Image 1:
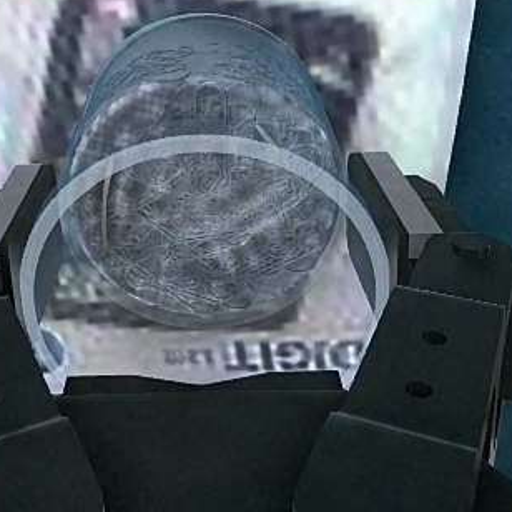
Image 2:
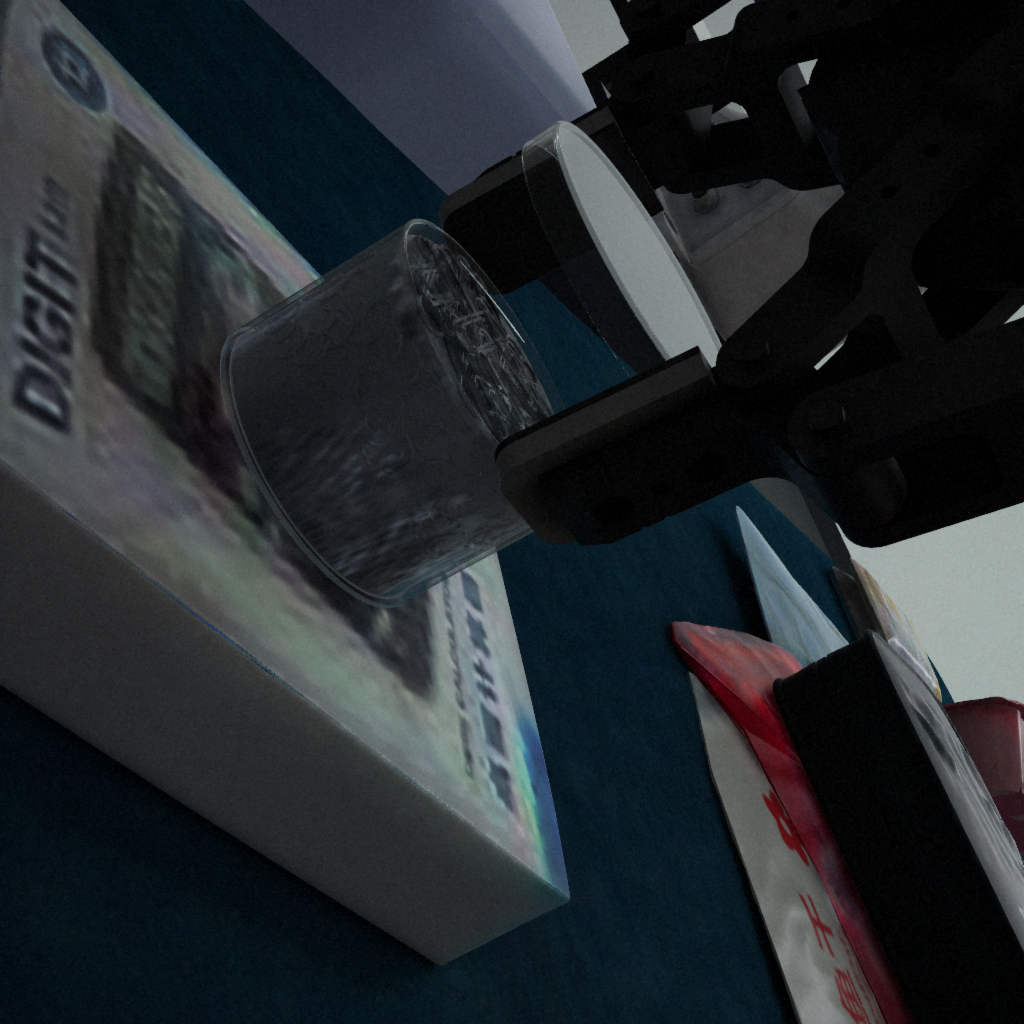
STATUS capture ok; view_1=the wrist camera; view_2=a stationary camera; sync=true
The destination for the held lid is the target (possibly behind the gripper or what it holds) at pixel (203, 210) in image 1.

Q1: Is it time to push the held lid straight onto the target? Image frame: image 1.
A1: Yes. It's lined up and straight, so push it straight on.
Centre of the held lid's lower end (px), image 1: (202, 278)
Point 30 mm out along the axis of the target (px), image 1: (204, 302)
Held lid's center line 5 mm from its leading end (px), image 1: (203, 296)
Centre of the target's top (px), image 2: (502, 360)
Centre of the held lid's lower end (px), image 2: (618, 293)
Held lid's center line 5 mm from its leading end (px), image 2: (643, 278)
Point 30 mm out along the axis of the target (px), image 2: (650, 274)
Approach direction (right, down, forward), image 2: [-0.84, 0.46, 0.29]
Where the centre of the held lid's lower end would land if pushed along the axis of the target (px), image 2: (502, 361)
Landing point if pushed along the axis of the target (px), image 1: (202, 208)
